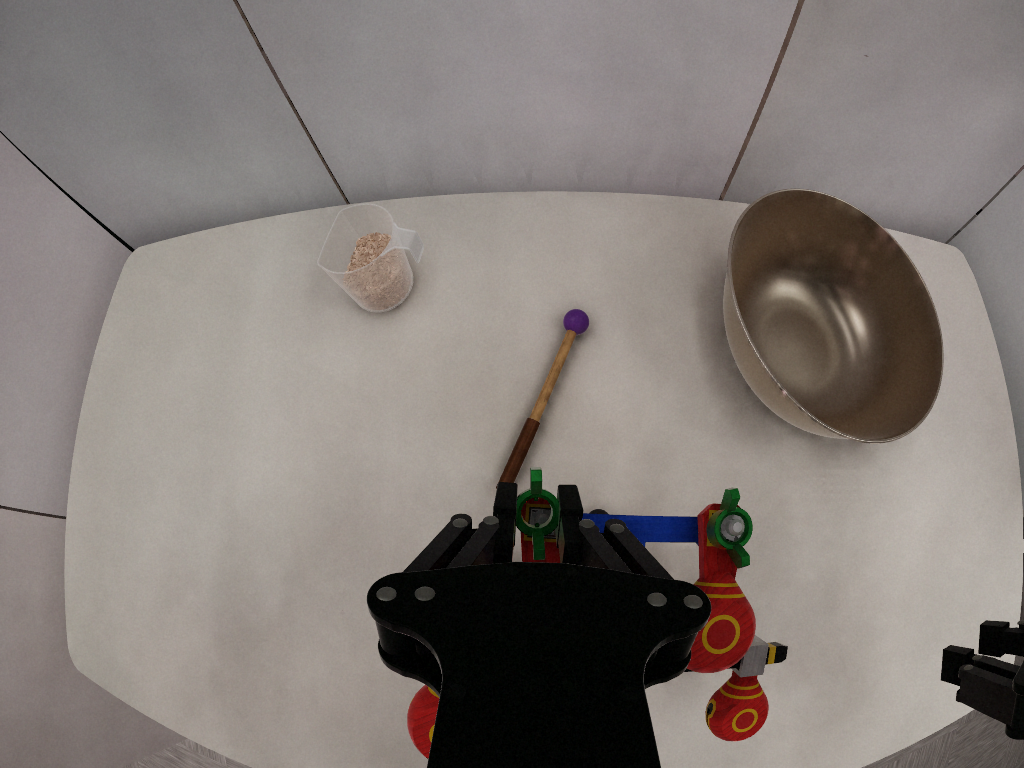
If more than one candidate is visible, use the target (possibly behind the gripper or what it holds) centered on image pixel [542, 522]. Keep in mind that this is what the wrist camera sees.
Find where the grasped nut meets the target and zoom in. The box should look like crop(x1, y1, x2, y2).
crop(500, 450, 600, 550)
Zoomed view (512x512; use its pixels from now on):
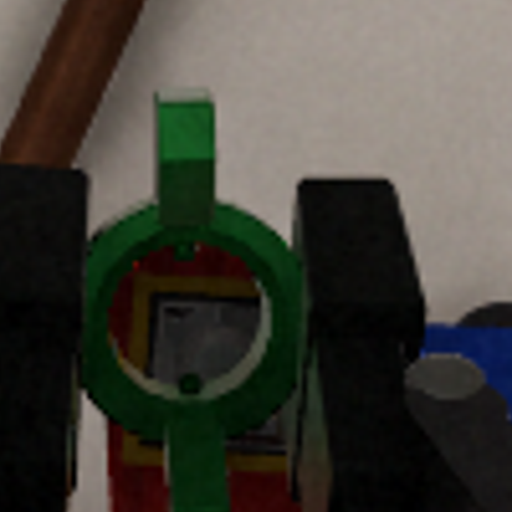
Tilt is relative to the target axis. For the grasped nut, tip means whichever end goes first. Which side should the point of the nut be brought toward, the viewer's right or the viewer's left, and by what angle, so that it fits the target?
The viewer's right, 3°
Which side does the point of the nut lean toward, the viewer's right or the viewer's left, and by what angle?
The viewer's left, 3°
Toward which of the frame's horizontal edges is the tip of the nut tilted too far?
Toward the top edge
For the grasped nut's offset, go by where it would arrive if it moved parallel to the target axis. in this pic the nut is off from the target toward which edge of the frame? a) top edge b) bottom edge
a
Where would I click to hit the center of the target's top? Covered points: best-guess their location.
[219, 370]
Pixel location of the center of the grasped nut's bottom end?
[184, 308]
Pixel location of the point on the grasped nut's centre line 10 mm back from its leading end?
[189, 322]
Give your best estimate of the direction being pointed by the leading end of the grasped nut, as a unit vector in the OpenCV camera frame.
[0.01, 0.18, 0.98]
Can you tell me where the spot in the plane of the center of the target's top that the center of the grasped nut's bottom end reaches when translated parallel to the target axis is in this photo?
[184, 309]
